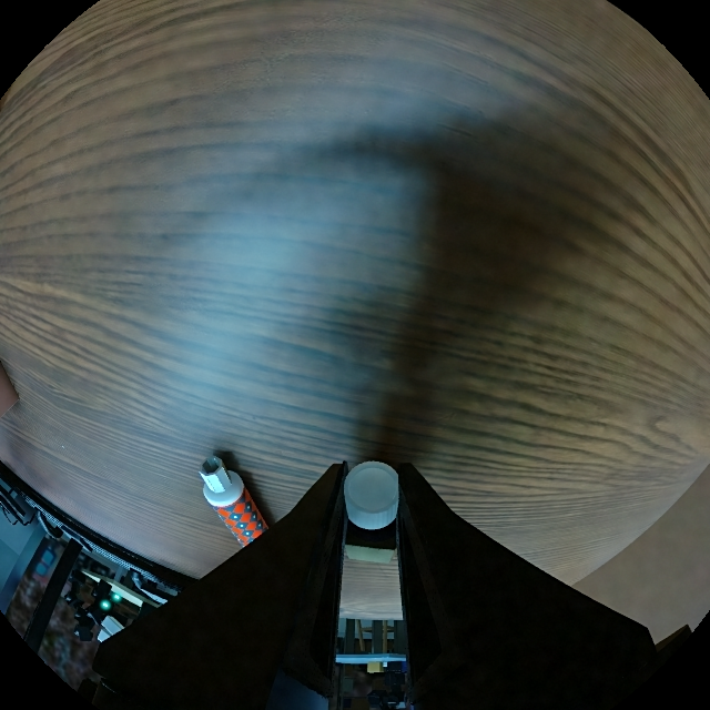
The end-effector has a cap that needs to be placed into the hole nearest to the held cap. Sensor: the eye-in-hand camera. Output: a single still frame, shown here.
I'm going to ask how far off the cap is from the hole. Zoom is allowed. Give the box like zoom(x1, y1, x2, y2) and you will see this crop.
zoom(320, 460, 440, 580)
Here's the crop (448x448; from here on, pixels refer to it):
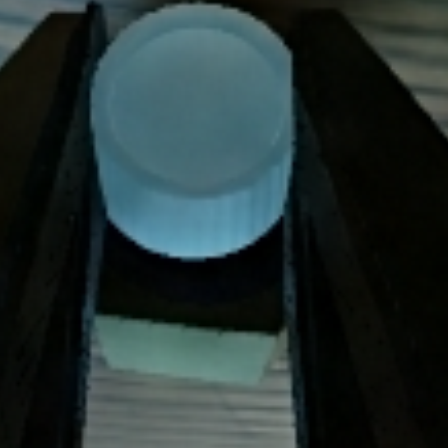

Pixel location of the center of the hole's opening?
(204, 184)

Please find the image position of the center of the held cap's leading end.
(194, 160)

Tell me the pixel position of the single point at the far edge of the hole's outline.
(208, 93)

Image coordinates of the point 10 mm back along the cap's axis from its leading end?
(196, 126)

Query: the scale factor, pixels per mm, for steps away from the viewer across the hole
10.1

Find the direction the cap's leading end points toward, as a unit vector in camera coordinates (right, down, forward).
[0.04, 0.69, 0.72]

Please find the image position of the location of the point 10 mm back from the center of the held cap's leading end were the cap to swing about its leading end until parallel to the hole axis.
(195, 117)

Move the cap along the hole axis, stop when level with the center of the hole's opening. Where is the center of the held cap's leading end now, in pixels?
(194, 182)

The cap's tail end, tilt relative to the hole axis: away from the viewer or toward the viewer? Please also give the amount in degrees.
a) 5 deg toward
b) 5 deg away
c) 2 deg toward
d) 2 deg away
a

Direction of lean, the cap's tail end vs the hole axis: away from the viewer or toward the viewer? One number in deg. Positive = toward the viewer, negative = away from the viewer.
5

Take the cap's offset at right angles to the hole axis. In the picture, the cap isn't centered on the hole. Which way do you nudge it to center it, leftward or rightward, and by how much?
Rightward, 1.0 mm

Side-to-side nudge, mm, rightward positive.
1.0 mm
